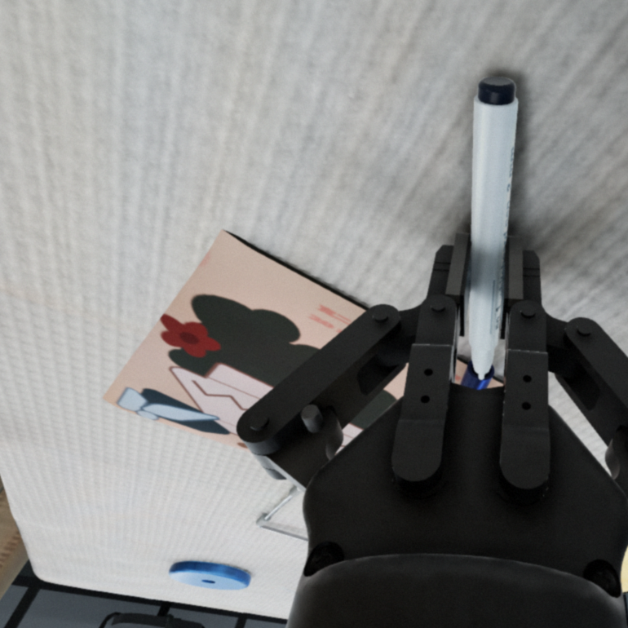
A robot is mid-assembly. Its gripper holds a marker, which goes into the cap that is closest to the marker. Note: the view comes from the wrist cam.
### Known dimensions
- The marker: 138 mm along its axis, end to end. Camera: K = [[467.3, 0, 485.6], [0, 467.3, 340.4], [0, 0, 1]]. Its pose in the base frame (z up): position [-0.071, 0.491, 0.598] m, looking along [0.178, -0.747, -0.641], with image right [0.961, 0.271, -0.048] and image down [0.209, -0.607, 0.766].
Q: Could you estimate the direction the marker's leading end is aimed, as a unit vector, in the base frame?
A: [0.23, -0.97, 0.09]
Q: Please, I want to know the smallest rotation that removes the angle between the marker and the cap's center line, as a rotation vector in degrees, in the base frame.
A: [4, 0, -14]
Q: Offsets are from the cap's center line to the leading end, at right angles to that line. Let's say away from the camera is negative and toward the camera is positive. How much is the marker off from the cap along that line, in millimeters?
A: +8 mm
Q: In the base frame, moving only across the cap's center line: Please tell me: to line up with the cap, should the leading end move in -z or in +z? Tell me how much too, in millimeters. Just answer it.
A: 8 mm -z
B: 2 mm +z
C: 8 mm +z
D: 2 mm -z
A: A
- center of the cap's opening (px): (481, 368)
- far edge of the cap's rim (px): (484, 360)
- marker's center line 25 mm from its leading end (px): (483, 343)
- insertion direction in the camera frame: [-0.27, 0.63, 0.73]
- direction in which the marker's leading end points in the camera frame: [-0.04, 0.71, 0.71]
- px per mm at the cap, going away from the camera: 1.5
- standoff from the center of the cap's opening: 3 mm
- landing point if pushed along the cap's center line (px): (479, 381)
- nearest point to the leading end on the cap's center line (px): (482, 365)
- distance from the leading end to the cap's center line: 8 mm
